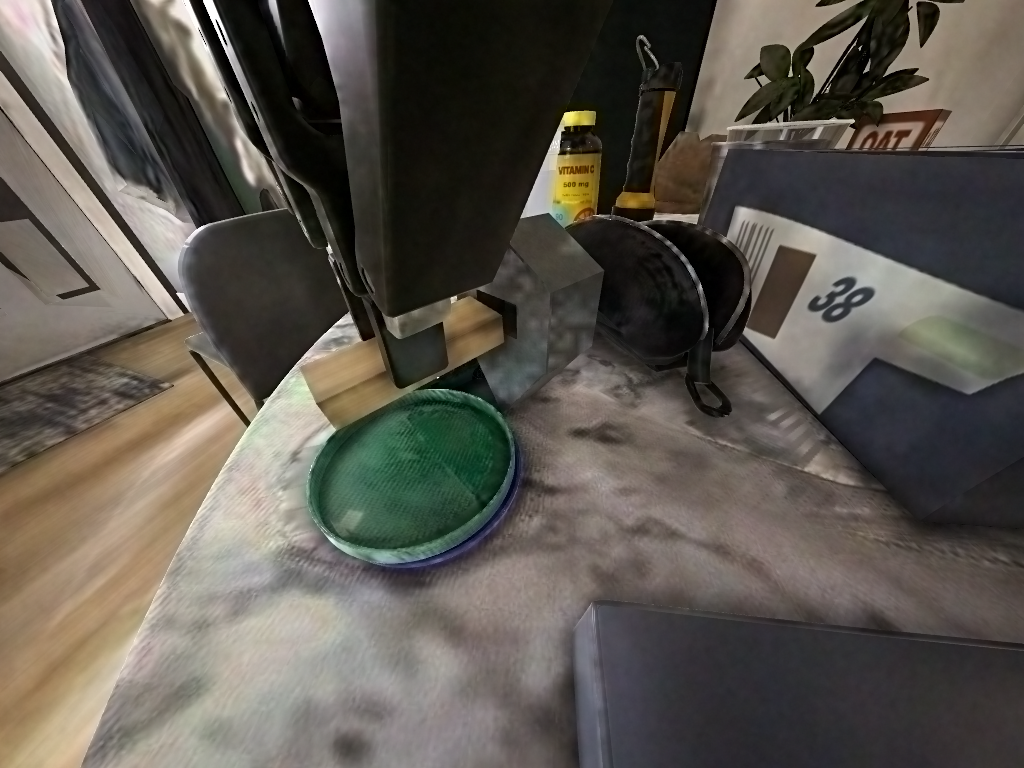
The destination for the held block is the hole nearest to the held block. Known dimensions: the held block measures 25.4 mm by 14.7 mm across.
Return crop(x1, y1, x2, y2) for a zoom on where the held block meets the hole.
crop(320, 230, 610, 520)
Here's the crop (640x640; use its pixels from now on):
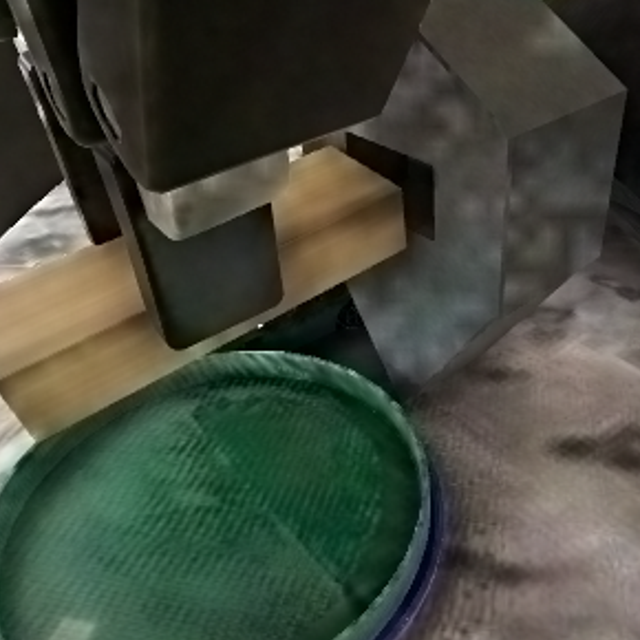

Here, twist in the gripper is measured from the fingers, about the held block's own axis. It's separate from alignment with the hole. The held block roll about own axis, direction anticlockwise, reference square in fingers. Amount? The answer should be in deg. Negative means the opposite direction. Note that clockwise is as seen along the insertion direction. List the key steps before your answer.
Across its leading end, its midline runs from (364, 164) to (372, 224)
Square in the fingers, that would run from (366, 165) to (370, 222)
So it's rolled about 5° anticlockwise
=> 5

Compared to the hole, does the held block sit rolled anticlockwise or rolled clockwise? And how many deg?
Clockwise, 3 deg

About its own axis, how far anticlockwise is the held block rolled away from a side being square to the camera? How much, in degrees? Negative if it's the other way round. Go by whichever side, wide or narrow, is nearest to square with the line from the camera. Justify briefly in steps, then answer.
Across its leading end, its midline runs from (364, 164) to (372, 224)
Square to the camera, that would run from (353, 162) to (383, 226)
So it's rolled about 35° clockwise
=> -35

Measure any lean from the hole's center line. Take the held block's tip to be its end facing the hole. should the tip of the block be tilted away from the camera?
yes

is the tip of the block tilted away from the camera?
no

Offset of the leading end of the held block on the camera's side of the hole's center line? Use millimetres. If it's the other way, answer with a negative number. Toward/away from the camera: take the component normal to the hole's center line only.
-6.3

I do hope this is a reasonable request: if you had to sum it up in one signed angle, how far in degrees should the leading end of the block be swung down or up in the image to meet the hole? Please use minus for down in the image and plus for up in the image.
-2°
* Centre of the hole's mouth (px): (388, 185)
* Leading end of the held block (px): (368, 195)
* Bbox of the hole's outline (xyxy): [344, 130, 434, 242]
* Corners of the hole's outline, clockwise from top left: (344, 130), (433, 166), (434, 242), (351, 200)
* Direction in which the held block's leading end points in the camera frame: [0.77, -0.47, 0.43]
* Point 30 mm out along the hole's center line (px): (265, 236)
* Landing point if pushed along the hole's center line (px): (373, 193)
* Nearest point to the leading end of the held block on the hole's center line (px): (383, 187)
